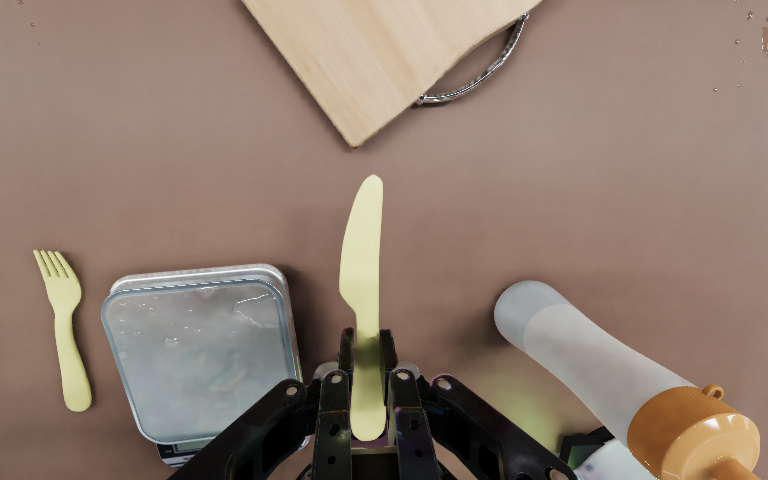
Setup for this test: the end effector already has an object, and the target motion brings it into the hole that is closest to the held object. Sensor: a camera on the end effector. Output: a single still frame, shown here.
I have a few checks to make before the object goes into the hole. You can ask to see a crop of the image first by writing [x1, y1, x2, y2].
[270, 320, 410, 460]
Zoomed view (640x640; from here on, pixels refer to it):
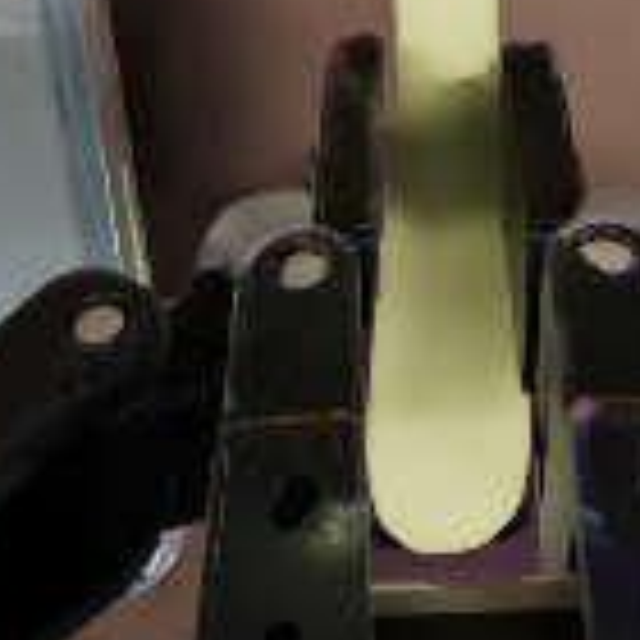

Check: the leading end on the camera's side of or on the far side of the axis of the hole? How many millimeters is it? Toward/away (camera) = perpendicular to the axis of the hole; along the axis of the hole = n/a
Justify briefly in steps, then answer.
Leading end at (448, 547), hole at (449, 524)
Gap along the axis ≈ 0.1 mm
Pushed straight in, it lands at (448, 548)
Its miss has a component of 23.7 px towards the camera
Scale that way ≈ 6.33 px/mm
Offset = 23.7 / 6.33 = 3.7 mm
So: camera's side, 3.7 mm

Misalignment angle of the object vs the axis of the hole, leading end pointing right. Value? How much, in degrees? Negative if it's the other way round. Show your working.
Leading end at (448, 547)
50 mm back along its center line: (450, 249)
If it were straight, that would be at (449, 251)
The difference has a component of 0.9 px right
At about 7.31 px/mm, that's 0.9 / 7.31 = 0.1 mm
Its tail end leans asin(0.1 / 50) = 0° that way
So: 0

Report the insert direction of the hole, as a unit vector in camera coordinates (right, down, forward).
[-0.02, 0.98, 0.22]

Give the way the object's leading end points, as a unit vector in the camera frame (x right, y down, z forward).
[-0.02, 0.98, 0.21]
